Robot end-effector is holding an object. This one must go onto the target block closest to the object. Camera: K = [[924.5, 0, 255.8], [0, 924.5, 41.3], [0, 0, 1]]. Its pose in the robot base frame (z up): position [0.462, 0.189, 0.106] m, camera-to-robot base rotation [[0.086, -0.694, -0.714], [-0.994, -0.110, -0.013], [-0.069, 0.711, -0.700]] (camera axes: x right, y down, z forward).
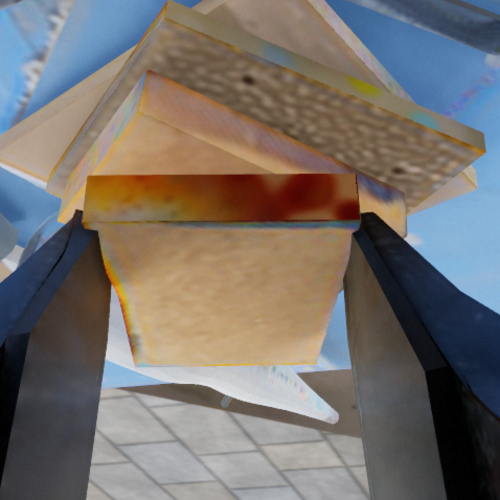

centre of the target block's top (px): [237, 225]
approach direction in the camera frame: [0.07, -0.71, 0.70]
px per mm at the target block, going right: 5.8
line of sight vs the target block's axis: 57°
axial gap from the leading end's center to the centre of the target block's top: 5.7 mm
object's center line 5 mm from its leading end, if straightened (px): [221, 286]
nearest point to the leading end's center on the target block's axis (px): [234, 254]
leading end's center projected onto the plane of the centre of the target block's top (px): [227, 231]

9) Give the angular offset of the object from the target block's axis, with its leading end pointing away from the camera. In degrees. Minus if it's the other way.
-4

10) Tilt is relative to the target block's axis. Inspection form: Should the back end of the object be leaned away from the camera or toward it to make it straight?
The back end should be leaned 4° toward the camera.

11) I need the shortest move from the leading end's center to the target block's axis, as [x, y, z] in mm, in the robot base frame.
[2.2, -1.6, 0.0]

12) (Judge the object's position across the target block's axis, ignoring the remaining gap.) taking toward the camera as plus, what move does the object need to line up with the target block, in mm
+2.2 mm

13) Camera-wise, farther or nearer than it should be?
Farther

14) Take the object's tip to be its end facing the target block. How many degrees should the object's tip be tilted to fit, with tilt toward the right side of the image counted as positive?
5°

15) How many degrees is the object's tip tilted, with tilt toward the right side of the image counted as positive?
-5°

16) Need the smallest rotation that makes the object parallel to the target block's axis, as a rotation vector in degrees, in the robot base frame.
[-5, 4, 0]

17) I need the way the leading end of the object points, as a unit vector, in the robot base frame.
[0.07, 0.09, -0.99]

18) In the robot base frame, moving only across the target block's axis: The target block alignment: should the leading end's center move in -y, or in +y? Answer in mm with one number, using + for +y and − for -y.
-1.6

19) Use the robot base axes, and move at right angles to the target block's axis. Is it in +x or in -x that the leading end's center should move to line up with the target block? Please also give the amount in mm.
+x, 2.2 mm
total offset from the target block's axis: 2.8 mm
